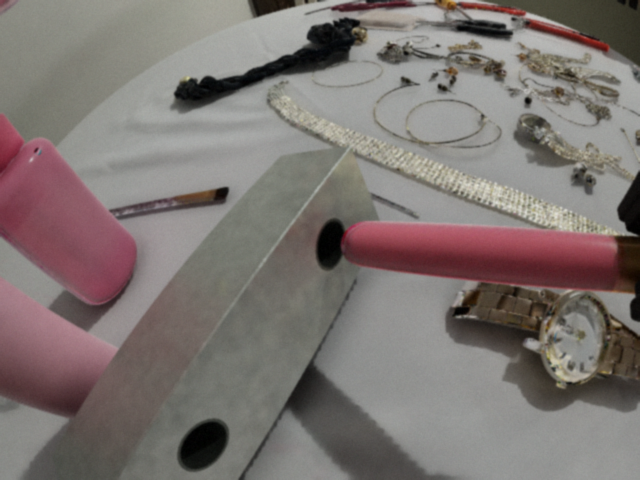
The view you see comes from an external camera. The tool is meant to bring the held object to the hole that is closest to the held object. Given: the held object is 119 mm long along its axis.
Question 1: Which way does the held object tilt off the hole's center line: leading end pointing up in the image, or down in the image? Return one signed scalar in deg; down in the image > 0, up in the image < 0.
1

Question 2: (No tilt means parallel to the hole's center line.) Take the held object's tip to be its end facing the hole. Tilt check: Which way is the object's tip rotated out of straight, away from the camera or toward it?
The tip is rotated 2° away from the camera.

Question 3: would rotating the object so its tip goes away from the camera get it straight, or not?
no

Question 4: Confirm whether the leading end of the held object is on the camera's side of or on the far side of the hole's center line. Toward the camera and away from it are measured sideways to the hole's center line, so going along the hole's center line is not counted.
far side

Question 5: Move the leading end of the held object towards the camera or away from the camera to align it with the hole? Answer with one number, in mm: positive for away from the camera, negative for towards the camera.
-2.3

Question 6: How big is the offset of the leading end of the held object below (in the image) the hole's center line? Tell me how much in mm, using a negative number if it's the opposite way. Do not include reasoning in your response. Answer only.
-0.9

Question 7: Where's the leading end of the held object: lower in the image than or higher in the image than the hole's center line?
higher
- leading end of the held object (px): (344, 242)
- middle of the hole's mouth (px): (331, 244)
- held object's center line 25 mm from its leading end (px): (427, 248)
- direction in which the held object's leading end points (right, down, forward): [-0.77, -0.06, 0.63]
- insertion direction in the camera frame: [-0.79, -0.08, 0.61]
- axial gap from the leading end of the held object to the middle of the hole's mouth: 2.7 mm
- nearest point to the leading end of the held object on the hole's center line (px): (339, 245)
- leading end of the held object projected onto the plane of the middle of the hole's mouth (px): (336, 241)
